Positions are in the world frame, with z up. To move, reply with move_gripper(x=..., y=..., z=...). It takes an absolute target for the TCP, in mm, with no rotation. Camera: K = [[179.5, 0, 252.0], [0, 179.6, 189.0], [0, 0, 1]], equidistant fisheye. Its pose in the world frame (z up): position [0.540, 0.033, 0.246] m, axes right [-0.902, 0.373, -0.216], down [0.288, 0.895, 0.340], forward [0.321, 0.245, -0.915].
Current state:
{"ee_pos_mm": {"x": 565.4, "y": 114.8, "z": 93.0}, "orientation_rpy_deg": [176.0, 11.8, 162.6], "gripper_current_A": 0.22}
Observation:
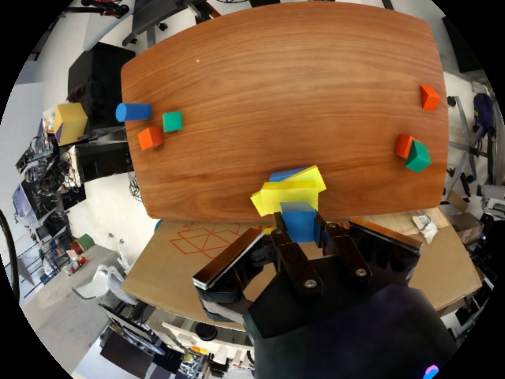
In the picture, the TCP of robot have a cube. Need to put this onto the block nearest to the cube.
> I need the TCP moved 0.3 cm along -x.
move_gripper(x=562.4, y=114.8, z=93.0)
